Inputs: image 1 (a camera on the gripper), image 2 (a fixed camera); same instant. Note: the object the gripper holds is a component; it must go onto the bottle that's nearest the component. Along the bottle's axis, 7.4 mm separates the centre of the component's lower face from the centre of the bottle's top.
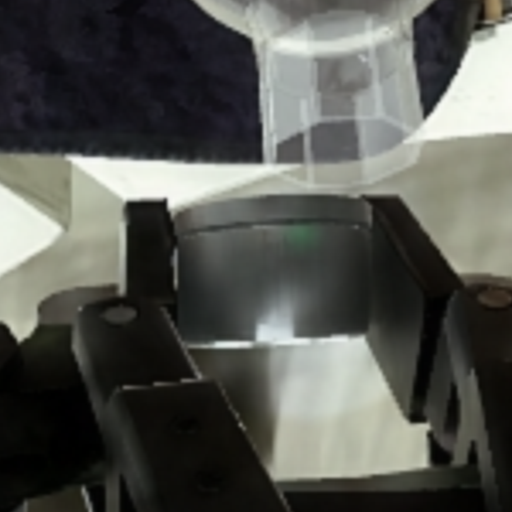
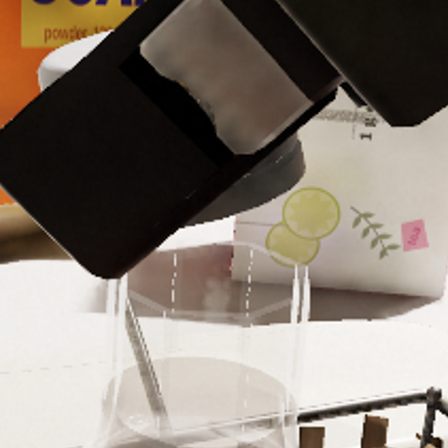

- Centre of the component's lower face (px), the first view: (271, 211)
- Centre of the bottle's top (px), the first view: (344, 154)
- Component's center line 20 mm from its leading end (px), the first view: (278, 338)
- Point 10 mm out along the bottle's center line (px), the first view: (350, 212)
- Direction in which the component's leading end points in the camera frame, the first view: [-0.03, -0.95, 0.30]
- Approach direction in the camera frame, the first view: [0.01, -0.85, 0.53]
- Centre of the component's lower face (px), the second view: (188, 188)
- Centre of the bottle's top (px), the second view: (210, 274)
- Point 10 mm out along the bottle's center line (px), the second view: (216, 201)
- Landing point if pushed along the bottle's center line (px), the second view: (185, 239)
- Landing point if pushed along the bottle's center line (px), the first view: (269, 169)
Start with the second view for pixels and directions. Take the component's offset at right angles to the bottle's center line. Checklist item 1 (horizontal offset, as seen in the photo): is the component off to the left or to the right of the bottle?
Left
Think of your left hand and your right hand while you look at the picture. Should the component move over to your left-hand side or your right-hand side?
It should move over to the right-hand side.
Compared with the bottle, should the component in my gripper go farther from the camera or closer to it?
It should go closer to the camera.
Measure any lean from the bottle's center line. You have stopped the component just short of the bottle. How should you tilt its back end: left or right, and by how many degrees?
Right, 15°
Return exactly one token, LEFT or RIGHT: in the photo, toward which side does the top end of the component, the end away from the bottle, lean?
LEFT
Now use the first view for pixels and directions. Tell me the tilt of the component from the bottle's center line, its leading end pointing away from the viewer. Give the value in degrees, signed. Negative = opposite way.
-15
